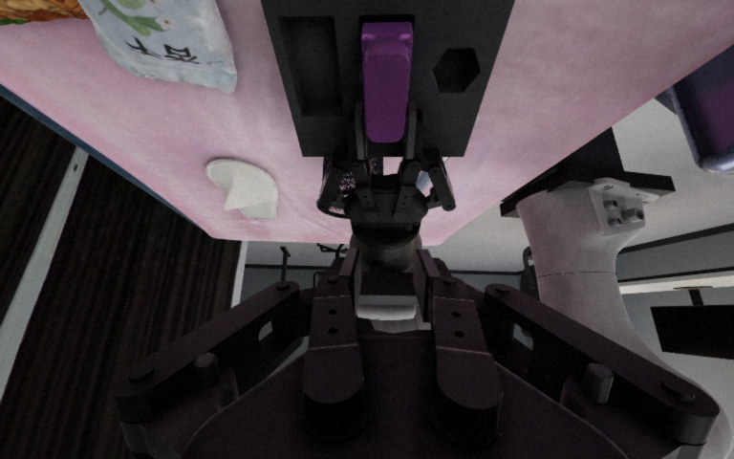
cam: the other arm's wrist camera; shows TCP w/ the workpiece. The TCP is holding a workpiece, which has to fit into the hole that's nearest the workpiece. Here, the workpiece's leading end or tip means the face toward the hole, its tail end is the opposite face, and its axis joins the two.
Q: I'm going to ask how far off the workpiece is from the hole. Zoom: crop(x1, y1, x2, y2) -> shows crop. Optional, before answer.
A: crop(310, 0, 480, 170)
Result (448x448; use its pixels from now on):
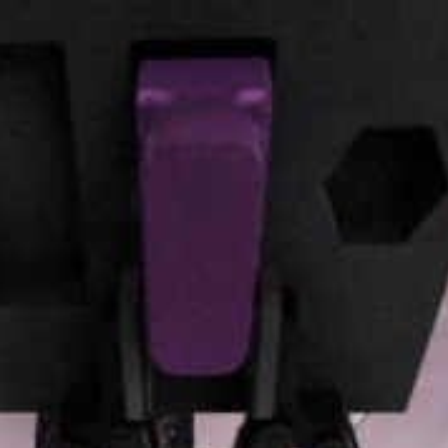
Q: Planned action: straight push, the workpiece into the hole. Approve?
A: Yes. It's lined up and straight, so slide it straight in.
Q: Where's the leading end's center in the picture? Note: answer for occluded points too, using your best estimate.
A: (201, 198)
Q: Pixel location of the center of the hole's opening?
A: (197, 191)
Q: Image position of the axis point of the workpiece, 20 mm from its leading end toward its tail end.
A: (200, 237)
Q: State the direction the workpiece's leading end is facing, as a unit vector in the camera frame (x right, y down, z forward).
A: [0.04, -0.81, 0.59]
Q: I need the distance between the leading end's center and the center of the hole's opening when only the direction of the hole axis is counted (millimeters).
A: 1.5
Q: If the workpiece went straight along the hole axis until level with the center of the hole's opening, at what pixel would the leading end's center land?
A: (201, 196)
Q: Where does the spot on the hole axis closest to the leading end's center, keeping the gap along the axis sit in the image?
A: (197, 194)
